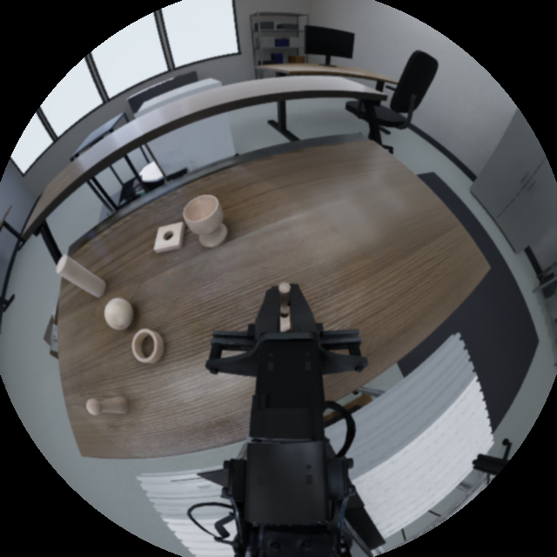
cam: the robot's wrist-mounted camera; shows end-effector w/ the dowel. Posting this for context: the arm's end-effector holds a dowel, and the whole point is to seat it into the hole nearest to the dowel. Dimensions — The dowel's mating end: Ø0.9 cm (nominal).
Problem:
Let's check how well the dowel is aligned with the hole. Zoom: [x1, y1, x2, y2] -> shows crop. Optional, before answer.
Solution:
[240, 260, 340, 360]
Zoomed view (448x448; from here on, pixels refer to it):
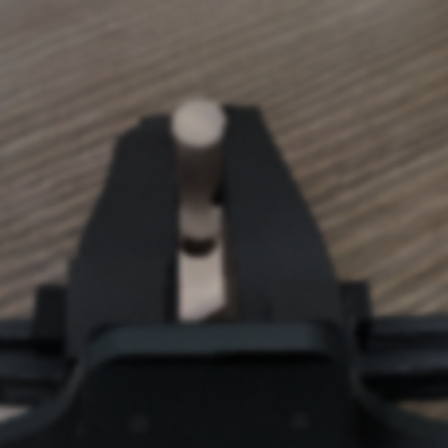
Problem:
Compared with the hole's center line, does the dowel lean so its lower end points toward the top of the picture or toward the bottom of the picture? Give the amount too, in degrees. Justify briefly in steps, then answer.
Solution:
Lower end at [199, 220]
30 mm back along its center line: [198, 165]
If it were straight, that would be at [198, 174]
The difference has a component of 9.2 px toward the top of the picture
At about 5.17 px/mm, that's 9.2 / 5.17 = 1.8 mm
Its tail end leans asin(1.8 / 30) = 3° that way, so its lower end points toward the bottom of the picture
Answer: Down, 3°
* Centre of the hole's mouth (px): [198, 236]
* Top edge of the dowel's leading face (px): [199, 200]
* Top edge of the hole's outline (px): [197, 215]
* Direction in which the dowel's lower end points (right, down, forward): [0.04, 0.47, 0.88]
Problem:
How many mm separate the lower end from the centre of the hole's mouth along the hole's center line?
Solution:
Can't tell exactly from nearly end-on: about 12 to 33 mm. A side view would settle it.
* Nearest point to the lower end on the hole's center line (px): [197, 219]
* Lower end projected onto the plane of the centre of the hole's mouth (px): [199, 237]
